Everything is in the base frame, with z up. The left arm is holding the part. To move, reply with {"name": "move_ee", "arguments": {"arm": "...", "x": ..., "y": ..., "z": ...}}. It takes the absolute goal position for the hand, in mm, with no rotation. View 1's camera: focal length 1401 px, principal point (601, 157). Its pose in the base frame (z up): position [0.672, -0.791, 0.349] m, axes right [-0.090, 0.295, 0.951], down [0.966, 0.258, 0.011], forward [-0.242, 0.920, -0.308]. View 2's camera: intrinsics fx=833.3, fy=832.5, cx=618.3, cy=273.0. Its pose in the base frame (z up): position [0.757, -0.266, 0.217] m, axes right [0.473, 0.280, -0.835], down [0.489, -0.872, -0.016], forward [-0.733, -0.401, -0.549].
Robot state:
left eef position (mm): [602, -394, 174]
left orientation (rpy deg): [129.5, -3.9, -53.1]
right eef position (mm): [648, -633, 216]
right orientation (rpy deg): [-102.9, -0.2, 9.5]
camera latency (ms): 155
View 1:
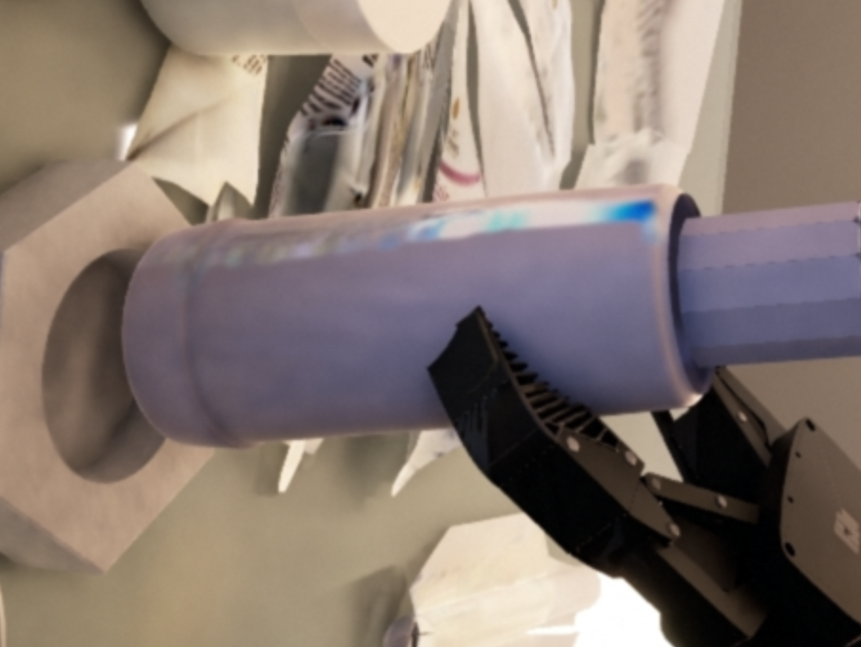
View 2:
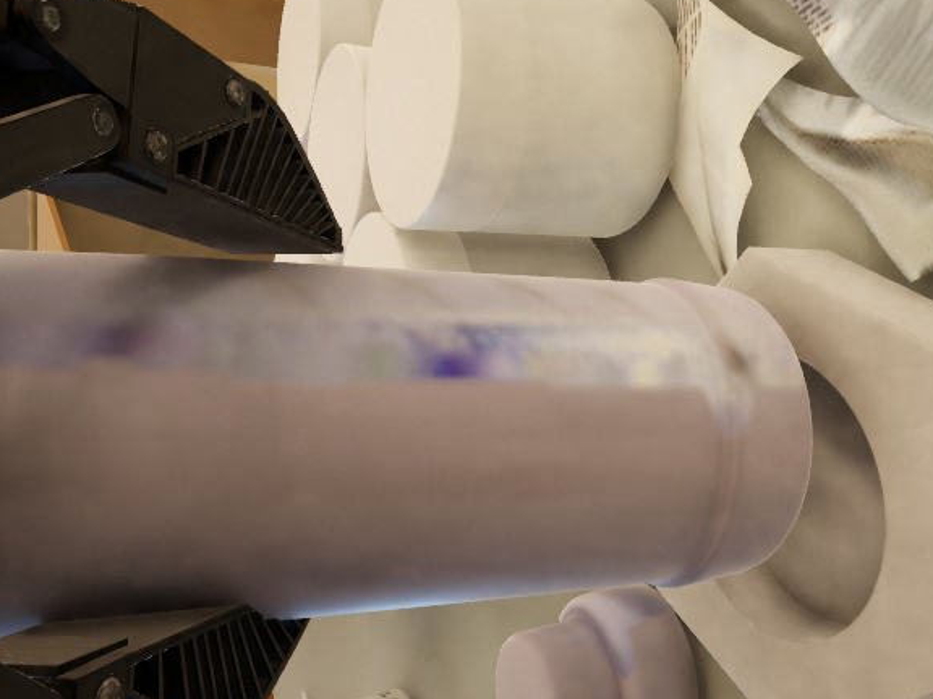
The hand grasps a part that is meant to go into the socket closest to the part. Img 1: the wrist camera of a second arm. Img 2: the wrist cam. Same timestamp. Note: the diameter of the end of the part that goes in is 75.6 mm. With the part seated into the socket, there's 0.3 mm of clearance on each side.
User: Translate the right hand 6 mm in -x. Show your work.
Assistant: Now at [648, -633, 216]
Move by [-6, 0, 0]
x: 648 - 6 = 642
y: -633 + 0 = -633
z: 216 + 0 = 216
Final answer: {"name": "move_ee", "arguments": {"arm": "right", "x": 642, "y": -633, "z": 216}}
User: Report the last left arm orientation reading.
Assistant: [129.5, -3.9, -53.1]
